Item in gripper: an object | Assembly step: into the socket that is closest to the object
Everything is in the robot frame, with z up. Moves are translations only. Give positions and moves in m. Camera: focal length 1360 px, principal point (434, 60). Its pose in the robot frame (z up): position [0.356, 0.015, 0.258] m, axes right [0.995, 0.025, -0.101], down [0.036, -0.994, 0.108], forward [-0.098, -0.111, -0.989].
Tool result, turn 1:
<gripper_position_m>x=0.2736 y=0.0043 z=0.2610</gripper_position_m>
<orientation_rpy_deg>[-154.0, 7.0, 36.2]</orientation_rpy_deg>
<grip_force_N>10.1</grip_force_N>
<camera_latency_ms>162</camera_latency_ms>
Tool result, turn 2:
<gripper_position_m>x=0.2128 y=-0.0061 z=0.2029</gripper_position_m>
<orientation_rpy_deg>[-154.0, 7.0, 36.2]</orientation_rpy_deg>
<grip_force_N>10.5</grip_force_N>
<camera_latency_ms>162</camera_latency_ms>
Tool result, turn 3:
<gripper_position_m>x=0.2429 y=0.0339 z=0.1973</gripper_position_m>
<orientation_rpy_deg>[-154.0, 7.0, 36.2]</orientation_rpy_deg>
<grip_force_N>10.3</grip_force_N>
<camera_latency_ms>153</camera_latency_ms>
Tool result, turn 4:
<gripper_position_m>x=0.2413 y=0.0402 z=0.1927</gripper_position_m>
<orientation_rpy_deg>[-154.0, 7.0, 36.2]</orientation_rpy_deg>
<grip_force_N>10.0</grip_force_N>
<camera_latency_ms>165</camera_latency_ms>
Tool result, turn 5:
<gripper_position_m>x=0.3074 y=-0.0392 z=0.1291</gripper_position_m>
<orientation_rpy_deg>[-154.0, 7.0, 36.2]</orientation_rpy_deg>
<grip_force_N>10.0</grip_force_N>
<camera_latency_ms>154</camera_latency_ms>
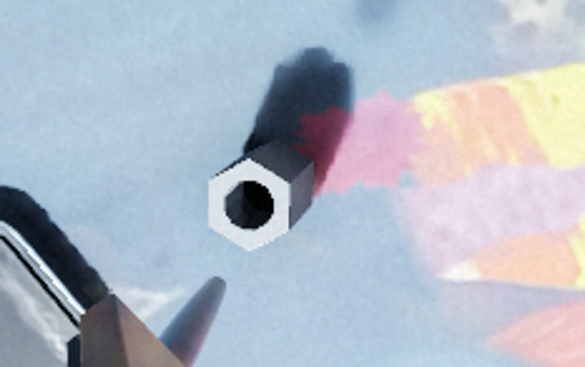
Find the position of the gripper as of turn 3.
x=0.2429 y=0.0339 z=0.1973
